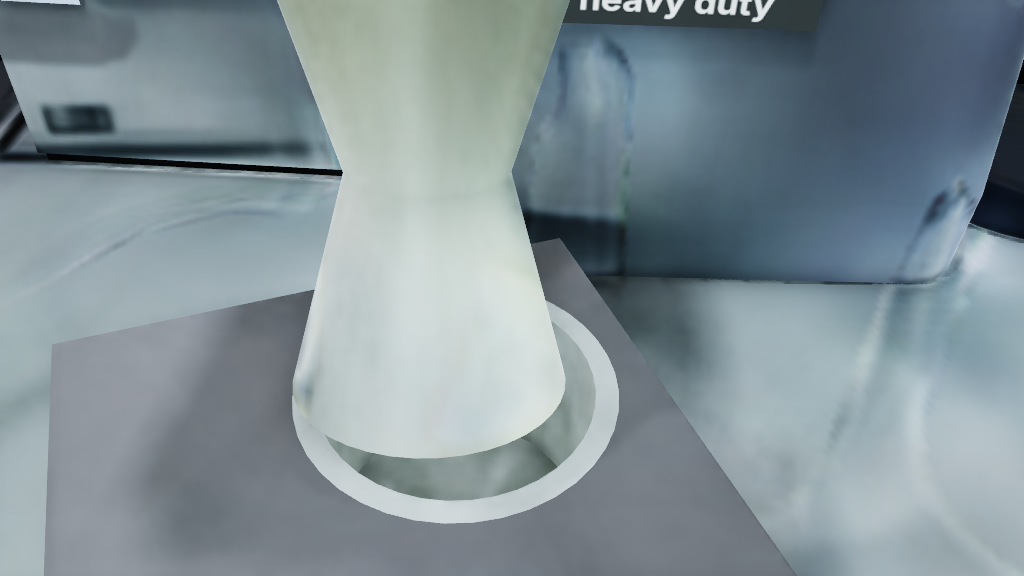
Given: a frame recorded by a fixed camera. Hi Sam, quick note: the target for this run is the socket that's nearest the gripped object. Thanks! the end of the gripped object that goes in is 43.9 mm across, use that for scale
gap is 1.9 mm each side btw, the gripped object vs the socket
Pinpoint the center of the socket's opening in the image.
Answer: (457, 384)
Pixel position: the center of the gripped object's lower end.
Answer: (430, 374)
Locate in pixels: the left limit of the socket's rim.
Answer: (316, 390)
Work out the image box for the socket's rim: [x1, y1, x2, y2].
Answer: [316, 295, 595, 499]
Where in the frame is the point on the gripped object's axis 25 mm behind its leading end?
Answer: (429, 232)
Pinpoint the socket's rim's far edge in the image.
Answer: (453, 294)
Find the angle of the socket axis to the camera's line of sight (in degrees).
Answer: 43°
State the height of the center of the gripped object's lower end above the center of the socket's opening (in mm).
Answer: 7.1 mm
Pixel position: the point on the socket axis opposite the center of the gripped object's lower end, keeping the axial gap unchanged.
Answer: (457, 355)
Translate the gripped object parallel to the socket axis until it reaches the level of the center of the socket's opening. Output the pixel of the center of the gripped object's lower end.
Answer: (432, 403)
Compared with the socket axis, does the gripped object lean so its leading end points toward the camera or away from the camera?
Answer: toward
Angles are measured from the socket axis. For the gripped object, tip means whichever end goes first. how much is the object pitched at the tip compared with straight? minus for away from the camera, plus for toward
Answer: +14°
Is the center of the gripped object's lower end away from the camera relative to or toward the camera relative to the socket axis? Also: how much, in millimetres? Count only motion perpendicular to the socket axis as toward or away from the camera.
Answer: toward, 4.1 mm
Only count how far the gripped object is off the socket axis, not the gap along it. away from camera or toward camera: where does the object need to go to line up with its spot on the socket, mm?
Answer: away from camera, 4.1 mm
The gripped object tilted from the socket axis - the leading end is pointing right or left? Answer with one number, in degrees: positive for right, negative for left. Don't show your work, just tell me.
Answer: -1
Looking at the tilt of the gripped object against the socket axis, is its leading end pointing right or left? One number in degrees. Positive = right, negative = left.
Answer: -1
